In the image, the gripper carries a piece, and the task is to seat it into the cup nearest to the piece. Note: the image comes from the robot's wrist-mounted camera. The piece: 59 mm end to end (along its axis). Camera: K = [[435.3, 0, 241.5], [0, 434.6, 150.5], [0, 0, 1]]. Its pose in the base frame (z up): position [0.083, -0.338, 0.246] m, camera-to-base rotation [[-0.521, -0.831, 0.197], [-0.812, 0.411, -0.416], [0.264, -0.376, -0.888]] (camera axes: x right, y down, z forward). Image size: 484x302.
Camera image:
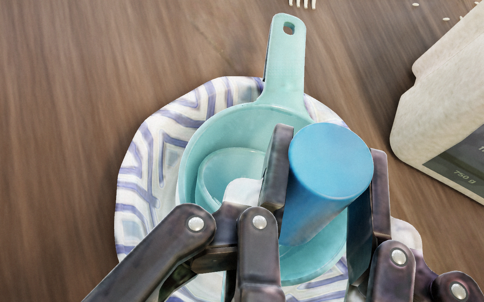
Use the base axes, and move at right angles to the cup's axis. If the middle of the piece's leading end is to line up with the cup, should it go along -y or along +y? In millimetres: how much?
3.0 mm -y
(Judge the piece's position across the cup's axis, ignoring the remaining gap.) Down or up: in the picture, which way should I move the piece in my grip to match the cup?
up
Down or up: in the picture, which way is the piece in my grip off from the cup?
down
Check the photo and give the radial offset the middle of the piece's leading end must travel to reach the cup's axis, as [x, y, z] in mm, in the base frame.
[14.8, -3.0, 0.0]
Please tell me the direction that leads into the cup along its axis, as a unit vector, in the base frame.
[0.00, 0.00, -1.00]
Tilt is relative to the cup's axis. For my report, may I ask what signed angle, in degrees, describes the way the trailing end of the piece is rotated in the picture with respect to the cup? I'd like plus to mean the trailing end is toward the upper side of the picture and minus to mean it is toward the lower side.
+5°
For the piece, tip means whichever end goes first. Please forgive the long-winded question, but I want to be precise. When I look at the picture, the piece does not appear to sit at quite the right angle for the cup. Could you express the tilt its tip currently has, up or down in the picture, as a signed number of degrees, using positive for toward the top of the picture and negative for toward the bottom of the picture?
-5°
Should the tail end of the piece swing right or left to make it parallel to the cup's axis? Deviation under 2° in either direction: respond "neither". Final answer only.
Right
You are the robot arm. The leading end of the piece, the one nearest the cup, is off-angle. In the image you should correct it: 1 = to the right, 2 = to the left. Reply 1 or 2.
2
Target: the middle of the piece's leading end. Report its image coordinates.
(287, 214)
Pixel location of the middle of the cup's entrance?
(274, 186)
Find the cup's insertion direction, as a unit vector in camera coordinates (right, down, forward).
[-0.26, 0.38, 0.89]
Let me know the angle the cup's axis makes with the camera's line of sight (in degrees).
27
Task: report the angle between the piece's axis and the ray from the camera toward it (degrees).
25
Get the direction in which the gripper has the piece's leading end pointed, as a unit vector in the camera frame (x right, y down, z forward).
[-0.17, 0.46, 0.87]
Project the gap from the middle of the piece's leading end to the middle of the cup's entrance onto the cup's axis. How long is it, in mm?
2.3 mm
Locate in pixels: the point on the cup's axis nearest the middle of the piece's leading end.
(275, 184)
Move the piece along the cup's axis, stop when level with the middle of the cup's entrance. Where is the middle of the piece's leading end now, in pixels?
(286, 216)
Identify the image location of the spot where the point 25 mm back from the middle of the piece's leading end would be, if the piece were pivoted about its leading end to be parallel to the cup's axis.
(309, 199)
